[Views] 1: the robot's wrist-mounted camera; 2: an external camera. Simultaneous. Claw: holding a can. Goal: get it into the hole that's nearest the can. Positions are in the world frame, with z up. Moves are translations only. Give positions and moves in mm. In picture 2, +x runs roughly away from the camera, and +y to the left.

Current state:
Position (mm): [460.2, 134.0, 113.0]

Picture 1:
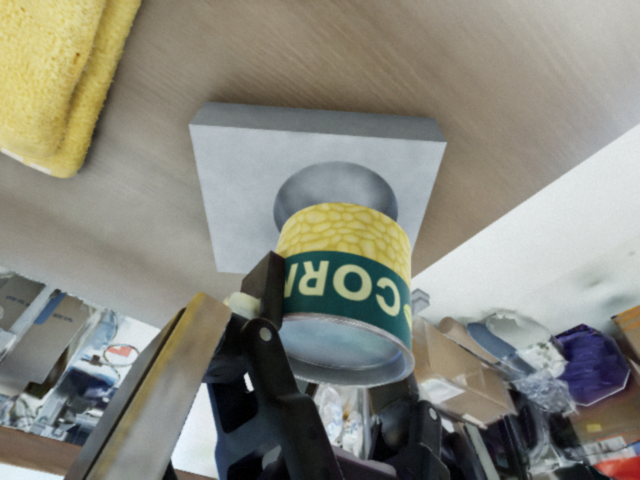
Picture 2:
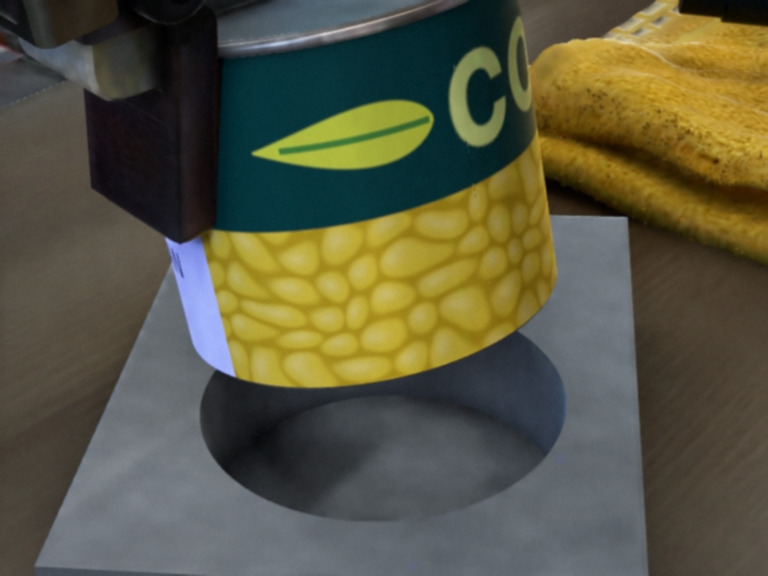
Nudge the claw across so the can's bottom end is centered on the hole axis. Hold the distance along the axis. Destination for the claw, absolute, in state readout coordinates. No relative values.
[464.8, 133.9, 113.0]
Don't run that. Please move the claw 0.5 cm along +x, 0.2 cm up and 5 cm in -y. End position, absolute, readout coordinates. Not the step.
[465.2, 84.0, 115.0]
